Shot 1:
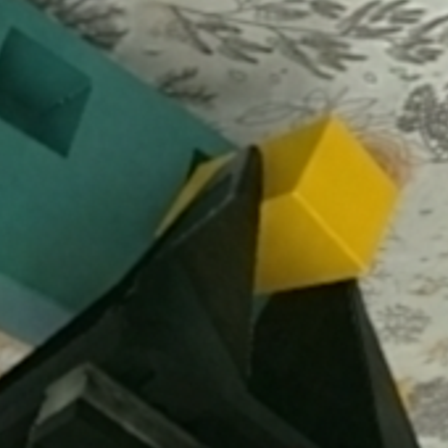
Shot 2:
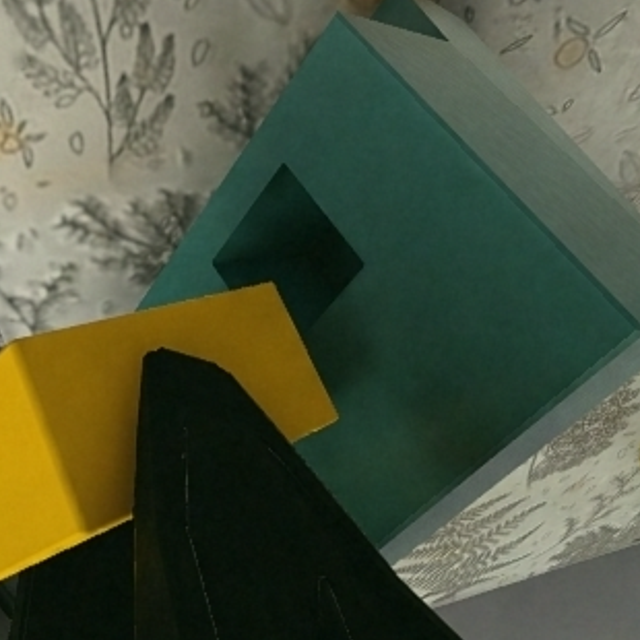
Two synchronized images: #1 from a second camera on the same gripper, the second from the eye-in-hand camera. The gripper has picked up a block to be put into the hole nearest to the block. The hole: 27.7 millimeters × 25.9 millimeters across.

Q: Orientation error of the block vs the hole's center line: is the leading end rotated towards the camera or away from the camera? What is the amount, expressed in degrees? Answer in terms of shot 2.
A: 1 deg away
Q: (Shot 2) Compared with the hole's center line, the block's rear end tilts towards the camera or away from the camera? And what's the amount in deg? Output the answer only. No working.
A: 1 deg towards
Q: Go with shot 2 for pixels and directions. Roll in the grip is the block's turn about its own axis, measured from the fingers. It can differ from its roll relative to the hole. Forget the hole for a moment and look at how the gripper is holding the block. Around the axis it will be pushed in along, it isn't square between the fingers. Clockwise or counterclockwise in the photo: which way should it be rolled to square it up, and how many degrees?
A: counterclockwise, 3 degrees
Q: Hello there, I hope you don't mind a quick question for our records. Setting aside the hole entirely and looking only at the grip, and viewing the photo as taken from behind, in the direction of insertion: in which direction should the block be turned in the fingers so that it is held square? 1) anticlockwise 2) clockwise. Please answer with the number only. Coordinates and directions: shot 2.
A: 1
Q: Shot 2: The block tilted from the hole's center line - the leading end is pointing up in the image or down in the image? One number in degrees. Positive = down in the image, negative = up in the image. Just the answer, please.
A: -4
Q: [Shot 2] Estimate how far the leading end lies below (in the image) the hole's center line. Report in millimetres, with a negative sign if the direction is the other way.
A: 19.4
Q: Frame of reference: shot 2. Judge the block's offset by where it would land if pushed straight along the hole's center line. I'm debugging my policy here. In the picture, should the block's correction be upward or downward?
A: Upward
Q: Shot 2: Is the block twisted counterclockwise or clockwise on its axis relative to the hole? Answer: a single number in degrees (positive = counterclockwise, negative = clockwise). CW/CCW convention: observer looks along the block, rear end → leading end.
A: -15
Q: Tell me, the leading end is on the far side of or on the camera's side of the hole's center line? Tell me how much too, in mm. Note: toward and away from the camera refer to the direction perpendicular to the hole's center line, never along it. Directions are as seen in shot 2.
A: 0.8 mm to the camera's side
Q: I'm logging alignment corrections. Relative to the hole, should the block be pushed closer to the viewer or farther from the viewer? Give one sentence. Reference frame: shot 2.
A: It should be pushed farther from the viewer.
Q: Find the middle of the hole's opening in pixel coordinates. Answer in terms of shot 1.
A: [220, 207]
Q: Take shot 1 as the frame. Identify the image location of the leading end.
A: [210, 233]
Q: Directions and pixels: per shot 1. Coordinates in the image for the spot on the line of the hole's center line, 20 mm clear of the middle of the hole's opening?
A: [269, 188]
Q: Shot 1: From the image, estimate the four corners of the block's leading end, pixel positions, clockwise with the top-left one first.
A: [197, 165], [261, 230], [223, 301], [153, 235]
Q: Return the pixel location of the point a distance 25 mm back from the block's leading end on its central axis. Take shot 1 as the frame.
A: [274, 215]
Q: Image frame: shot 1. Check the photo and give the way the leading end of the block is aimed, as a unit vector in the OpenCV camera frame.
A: [-0.60, 0.25, 0.76]
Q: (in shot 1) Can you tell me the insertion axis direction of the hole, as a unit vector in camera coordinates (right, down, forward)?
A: [-0.63, 0.30, 0.71]
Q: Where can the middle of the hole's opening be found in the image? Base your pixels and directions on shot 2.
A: [281, 263]
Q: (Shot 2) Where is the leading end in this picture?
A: [256, 377]
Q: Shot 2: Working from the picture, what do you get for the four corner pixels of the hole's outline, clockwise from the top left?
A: [283, 161], [365, 264], [279, 364], [210, 262]
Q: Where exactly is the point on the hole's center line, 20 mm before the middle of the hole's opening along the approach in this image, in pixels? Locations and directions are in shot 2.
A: [203, 269]
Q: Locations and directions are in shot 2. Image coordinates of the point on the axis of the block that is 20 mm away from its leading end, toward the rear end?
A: [172, 407]
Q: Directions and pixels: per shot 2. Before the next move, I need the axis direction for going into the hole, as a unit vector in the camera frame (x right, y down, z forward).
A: [0.70, -0.03, 0.71]
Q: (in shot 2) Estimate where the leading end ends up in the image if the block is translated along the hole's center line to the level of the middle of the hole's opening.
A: [301, 367]
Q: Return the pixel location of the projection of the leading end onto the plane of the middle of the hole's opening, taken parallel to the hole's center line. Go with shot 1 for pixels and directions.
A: [181, 242]
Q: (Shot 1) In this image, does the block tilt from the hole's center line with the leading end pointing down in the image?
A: no
